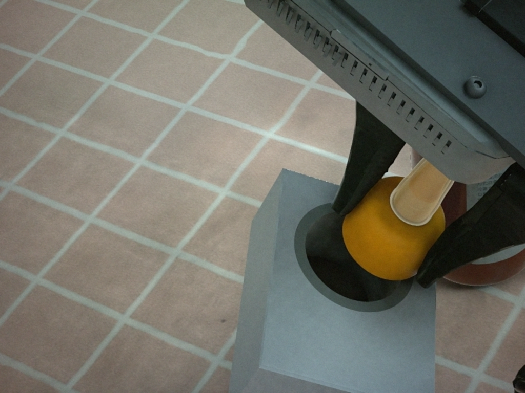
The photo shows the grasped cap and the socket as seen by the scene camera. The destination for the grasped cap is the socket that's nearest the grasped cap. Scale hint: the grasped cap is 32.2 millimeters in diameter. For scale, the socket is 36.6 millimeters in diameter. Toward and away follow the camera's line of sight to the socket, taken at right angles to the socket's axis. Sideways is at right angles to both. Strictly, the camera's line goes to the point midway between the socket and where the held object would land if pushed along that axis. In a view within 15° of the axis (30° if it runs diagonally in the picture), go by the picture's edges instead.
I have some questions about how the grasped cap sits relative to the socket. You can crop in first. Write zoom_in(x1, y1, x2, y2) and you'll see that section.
zoom_in(180, 100, 470, 390)
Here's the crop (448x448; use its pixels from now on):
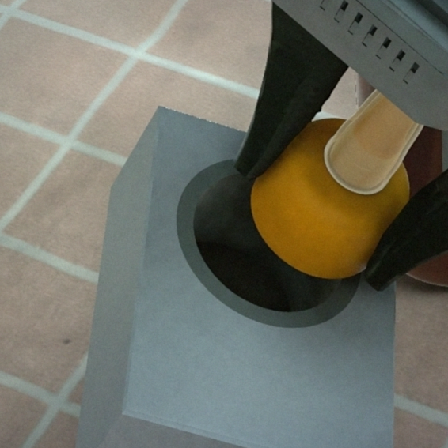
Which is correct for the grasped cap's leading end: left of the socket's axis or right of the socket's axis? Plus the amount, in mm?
right, 5.1 mm
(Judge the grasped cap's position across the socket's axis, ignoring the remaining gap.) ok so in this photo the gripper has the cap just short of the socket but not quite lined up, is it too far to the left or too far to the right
too far to the right
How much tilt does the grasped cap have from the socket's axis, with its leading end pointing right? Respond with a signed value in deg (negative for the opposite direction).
-1.4
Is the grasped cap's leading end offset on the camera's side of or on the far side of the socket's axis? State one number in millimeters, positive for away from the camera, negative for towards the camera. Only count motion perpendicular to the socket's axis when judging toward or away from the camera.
12.6
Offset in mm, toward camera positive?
-12.6 mm
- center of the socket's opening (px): (269,240)
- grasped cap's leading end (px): (315,218)
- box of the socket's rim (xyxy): [193, 172, 345, 312]
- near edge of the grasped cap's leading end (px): (283,261)
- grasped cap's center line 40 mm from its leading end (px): (395,119)
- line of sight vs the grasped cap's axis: 41.9°
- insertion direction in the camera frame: [-0.33, 0.57, 0.76]
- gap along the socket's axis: 1.0 mm
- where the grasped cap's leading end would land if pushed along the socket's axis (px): (313,220)
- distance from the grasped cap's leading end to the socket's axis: 13.6 mm
